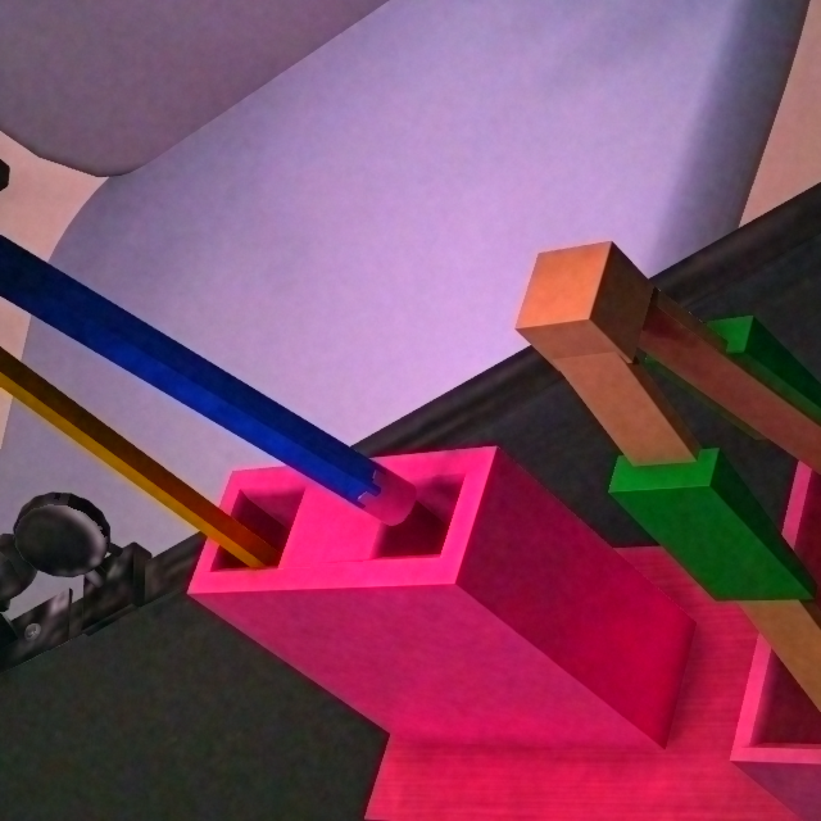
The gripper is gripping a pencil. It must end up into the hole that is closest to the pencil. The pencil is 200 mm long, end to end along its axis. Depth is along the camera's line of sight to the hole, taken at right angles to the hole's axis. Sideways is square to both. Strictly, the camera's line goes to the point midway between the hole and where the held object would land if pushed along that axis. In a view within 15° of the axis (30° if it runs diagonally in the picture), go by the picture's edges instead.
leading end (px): (403, 506)
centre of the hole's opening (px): (416, 517)
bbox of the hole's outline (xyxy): [370, 475, 463, 558]
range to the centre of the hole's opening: 43.9 cm
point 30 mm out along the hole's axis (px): (332, 448)
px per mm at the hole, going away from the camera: 2.9
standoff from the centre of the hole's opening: 5.1 mm
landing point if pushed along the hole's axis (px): (416, 517)
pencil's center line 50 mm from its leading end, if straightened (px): (256, 386)
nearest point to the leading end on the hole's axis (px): (403, 505)
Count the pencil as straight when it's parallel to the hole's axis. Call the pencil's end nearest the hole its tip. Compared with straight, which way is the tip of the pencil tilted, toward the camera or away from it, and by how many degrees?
Toward the camera, 7.1°
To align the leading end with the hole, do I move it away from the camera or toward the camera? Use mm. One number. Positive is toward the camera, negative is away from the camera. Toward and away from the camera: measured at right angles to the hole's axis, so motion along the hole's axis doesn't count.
0.0
